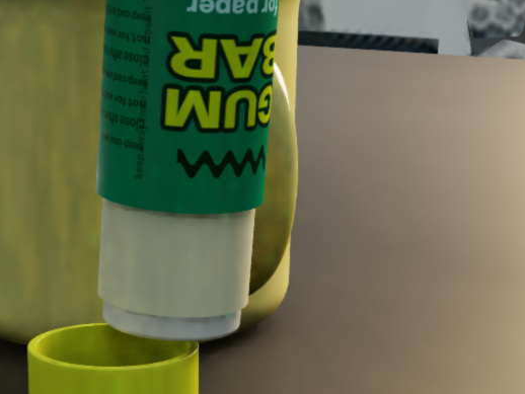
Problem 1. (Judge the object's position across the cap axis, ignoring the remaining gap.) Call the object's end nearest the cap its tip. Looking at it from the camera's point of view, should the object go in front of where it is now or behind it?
front
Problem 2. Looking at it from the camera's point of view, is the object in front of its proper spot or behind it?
behind
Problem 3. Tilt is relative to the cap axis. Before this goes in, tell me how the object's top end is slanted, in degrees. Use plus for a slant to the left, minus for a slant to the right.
-4°
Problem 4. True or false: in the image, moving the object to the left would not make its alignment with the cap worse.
True
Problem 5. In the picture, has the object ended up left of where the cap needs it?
No
